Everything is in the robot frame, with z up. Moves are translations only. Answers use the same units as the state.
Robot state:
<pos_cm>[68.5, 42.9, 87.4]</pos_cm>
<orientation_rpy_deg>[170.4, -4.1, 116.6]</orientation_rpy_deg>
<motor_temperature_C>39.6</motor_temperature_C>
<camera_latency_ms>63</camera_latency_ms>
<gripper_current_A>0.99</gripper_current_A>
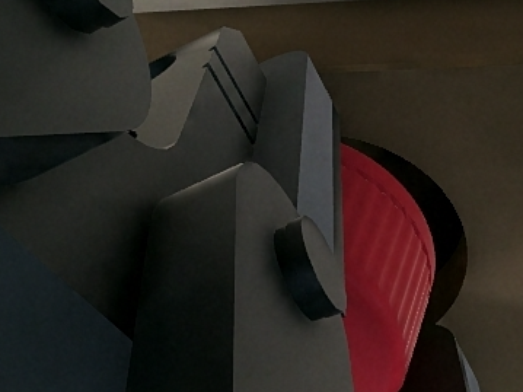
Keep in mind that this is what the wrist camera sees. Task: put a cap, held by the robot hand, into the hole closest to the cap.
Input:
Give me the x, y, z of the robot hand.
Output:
[68.5, 42.9, 87.4]
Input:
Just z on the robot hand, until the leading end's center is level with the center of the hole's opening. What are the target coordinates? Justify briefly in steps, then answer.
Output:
Now at [68.5, 42.9, 87.4]
Move by [0.0, 0.0, -0.5]
x: 68.5 + 0.0 = 68.5
y: 42.9 + 0.0 = 42.9
z: 87.4 - 0.5 = 86.9
Final answer: [68.5, 42.9, 86.9]
